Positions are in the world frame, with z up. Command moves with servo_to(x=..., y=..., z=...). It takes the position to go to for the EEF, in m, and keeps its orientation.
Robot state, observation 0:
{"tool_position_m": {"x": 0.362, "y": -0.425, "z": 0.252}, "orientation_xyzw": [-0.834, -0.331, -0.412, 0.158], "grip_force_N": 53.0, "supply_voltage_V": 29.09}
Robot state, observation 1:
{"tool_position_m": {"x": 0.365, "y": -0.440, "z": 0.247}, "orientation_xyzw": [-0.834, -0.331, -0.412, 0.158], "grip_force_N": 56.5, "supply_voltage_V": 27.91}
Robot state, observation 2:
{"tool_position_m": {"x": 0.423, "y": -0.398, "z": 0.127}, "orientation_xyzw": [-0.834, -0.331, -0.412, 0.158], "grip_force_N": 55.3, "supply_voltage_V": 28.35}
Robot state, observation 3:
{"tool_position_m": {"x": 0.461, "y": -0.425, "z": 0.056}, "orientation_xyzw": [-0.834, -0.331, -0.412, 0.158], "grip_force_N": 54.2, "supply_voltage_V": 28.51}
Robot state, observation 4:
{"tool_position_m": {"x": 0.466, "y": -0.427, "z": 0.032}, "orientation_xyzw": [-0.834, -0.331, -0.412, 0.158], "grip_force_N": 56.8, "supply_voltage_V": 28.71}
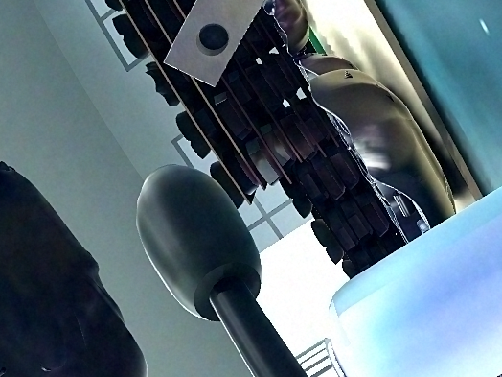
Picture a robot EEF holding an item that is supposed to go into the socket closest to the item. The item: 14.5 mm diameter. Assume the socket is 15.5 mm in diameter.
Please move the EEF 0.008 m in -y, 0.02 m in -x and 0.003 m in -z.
servo_to(x=0.446, y=-0.435, z=0.029)
